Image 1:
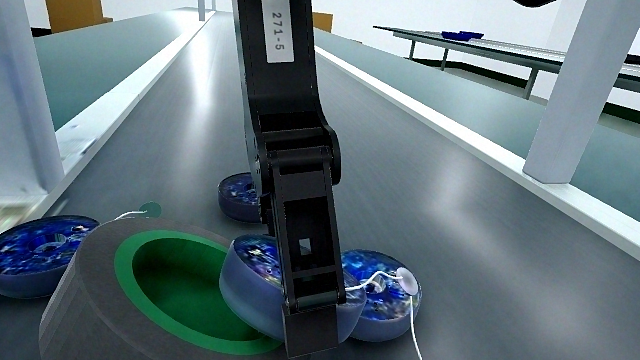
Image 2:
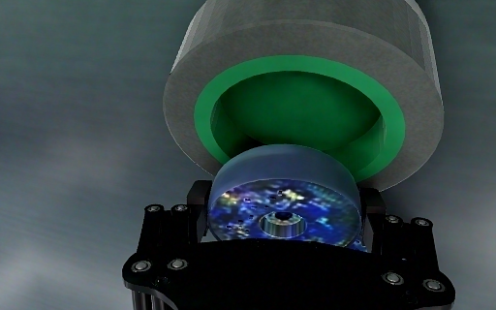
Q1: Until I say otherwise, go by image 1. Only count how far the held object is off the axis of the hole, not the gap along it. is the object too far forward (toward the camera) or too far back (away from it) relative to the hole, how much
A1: too far back, 7 mm
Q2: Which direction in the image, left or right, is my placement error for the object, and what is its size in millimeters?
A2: Right, 33 mm
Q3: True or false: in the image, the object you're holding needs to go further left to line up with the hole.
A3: True
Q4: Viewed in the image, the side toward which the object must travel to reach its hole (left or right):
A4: Left
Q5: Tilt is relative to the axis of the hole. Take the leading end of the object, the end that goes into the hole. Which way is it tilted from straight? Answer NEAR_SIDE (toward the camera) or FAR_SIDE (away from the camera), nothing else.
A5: NEAR_SIDE
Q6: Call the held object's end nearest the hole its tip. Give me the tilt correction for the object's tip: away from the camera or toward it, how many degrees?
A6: Away from the camera, 2°
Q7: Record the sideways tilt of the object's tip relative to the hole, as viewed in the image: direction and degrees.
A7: Right, 8°
